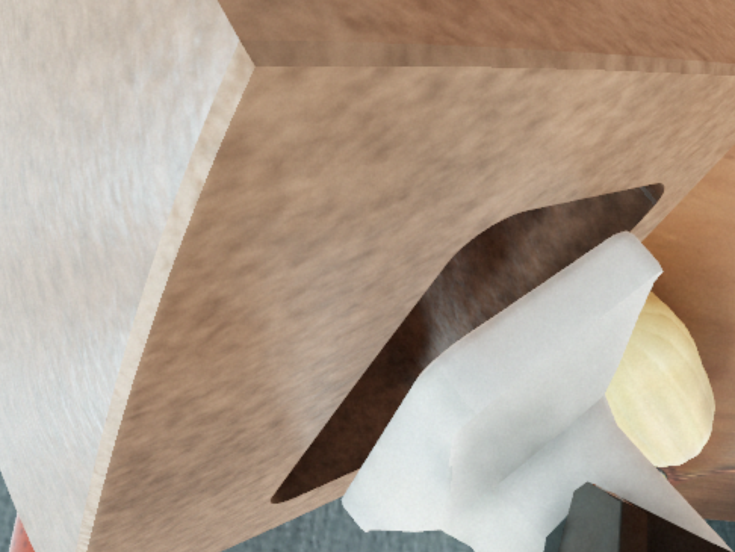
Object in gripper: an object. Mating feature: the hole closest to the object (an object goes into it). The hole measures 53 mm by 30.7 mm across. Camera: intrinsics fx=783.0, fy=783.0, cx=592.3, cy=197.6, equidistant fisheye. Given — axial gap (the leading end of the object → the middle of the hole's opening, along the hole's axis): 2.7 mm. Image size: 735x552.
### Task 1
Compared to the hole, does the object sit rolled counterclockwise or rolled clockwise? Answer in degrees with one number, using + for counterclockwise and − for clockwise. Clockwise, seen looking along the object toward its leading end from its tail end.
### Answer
17.9
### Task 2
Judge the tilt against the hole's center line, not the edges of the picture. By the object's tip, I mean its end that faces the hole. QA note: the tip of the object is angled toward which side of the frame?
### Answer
Left
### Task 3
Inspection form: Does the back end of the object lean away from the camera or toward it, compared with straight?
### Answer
The back end leans 5.5° away from the camera.
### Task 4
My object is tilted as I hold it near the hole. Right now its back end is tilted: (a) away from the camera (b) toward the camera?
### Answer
a
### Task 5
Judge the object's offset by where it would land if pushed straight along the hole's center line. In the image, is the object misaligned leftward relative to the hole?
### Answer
Yes
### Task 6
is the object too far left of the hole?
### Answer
yes
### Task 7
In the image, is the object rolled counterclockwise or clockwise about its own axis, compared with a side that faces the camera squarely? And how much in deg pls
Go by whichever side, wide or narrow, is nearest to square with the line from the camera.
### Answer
26.1° clockwise
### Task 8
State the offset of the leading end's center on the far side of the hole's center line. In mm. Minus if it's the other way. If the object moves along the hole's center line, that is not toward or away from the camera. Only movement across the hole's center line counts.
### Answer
0.1
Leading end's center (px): (460, 386)
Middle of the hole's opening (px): (452, 362)
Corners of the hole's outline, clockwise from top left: (480, 220), (680, 178), (439, 431), (260, 512)
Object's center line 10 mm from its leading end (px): (522, 460)
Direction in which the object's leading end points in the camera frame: [-0.65, -0.74, 0.19]
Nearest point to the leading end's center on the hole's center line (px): (466, 382)
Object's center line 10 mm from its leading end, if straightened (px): (516, 464)
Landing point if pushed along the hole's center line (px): (446, 366)
